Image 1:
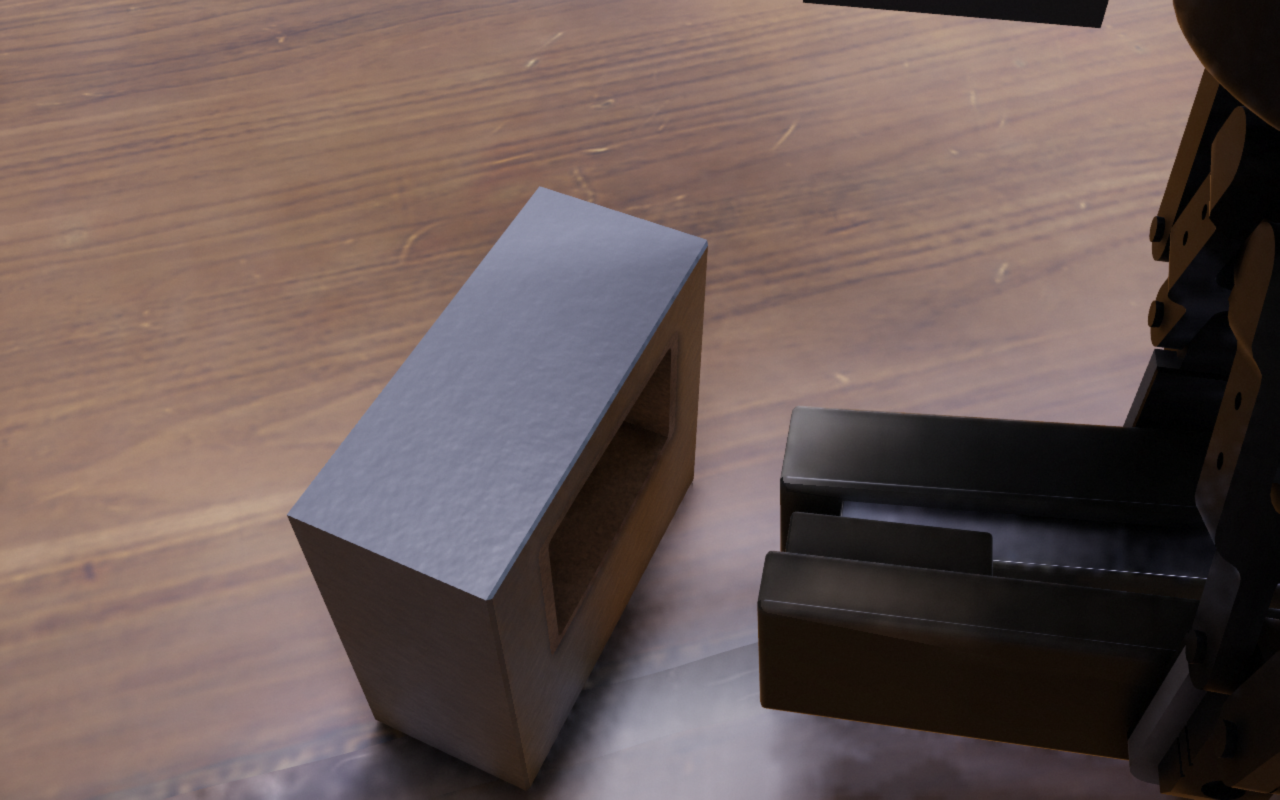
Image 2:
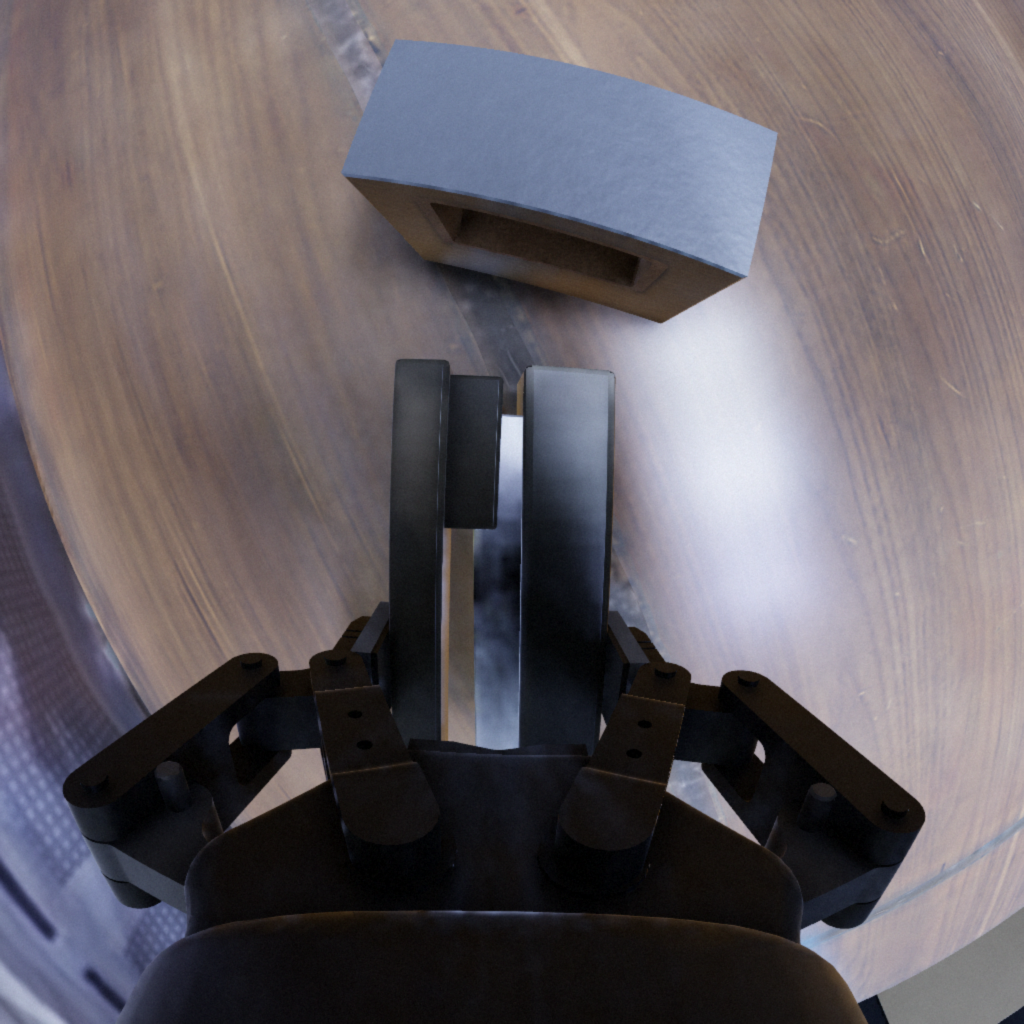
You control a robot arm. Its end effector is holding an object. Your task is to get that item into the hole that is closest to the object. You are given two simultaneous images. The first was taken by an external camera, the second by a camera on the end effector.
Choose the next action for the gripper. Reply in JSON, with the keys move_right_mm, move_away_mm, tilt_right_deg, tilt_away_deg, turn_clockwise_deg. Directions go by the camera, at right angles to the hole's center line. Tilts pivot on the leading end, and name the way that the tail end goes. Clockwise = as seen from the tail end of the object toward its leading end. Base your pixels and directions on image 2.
{"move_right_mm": 0.1, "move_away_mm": 0.5, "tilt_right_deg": -13, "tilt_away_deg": 7, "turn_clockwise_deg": -5}
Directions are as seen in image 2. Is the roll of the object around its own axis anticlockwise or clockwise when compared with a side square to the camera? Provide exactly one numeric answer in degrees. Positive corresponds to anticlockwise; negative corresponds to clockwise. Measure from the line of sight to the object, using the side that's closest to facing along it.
-1.7
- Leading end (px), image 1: (776, 548)
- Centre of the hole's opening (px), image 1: (615, 486)
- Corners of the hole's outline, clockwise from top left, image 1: (671, 337), (668, 441), (558, 638), (547, 544)
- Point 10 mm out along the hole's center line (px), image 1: (659, 504)
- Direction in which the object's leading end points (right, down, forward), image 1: [-0.97, -0.09, 0.21]
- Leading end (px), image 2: (505, 371)
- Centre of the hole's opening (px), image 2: (541, 246)
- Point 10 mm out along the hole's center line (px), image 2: (531, 281)
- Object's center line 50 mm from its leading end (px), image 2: (496, 560)
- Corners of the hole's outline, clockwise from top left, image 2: (428, 201), (655, 260), (630, 289), (453, 241)
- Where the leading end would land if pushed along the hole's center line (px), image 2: (541, 246)
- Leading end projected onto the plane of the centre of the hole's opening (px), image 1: (615, 485)
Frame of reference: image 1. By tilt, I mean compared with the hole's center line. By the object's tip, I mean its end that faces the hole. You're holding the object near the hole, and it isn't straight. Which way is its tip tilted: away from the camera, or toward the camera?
toward
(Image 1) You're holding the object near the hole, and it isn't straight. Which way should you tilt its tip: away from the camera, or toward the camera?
away
